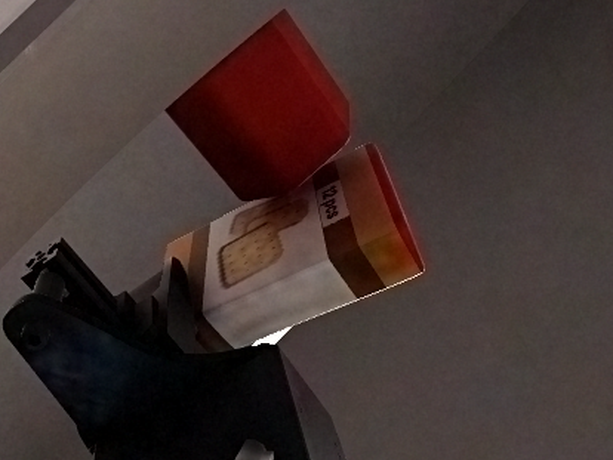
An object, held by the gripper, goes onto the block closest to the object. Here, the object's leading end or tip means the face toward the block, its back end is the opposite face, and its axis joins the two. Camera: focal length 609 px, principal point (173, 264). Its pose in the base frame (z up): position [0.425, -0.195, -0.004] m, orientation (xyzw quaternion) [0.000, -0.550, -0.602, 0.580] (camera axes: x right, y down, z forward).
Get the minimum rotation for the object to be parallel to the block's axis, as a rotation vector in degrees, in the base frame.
[5, -3, 0]
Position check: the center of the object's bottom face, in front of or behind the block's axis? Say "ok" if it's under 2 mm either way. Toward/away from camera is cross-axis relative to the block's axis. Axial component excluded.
In front
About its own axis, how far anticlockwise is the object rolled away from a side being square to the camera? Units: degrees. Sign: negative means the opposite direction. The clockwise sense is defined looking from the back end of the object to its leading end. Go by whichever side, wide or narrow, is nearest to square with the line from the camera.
18
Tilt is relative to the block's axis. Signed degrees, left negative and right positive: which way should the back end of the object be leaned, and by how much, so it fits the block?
+5°
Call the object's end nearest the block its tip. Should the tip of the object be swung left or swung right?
It should be swung left.
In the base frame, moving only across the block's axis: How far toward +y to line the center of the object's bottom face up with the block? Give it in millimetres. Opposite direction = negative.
-9.1
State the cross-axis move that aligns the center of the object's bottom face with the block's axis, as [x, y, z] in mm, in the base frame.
[-27.7, -9.1, 0.0]
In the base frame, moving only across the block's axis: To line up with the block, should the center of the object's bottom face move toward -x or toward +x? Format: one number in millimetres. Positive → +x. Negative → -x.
-27.7
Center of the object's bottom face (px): (260, 235)
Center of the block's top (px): (295, 154)
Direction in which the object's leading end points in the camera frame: [-0.56, -0.71, -0.42]
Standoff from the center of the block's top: 5.2 mm
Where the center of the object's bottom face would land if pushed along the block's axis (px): (249, 223)
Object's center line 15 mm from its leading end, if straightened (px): (289, 269)
